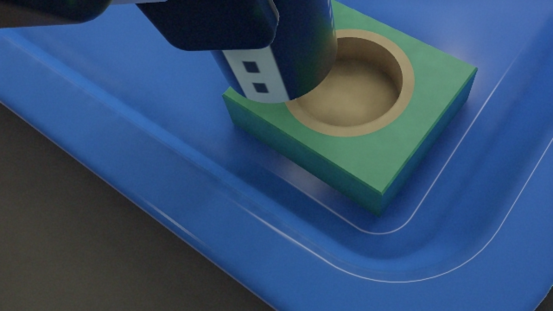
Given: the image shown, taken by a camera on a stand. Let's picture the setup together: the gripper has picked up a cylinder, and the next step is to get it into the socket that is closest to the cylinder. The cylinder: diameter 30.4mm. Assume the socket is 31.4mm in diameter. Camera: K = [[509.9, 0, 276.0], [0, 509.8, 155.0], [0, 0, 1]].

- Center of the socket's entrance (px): (346, 79)
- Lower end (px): (278, 52)
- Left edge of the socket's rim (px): (291, 86)
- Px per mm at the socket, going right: 3.5
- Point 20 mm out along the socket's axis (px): (345, 32)
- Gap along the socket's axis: 18.0 mm
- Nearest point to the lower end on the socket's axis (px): (345, 37)
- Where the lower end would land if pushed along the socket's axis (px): (286, 93)
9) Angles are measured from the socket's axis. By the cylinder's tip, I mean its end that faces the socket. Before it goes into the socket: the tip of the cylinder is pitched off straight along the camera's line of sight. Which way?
Away from the lens
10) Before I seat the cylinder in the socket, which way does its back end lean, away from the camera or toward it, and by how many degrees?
Toward the camera, by 5 degrees.
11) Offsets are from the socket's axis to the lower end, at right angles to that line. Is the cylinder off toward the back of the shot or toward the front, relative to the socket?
Toward the front
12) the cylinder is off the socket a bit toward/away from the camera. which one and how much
toward, 2.0 mm
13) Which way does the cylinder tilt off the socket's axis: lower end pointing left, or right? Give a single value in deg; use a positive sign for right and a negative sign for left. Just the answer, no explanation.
4
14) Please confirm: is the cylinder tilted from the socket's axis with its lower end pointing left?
No
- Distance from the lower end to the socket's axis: 17.5 mm
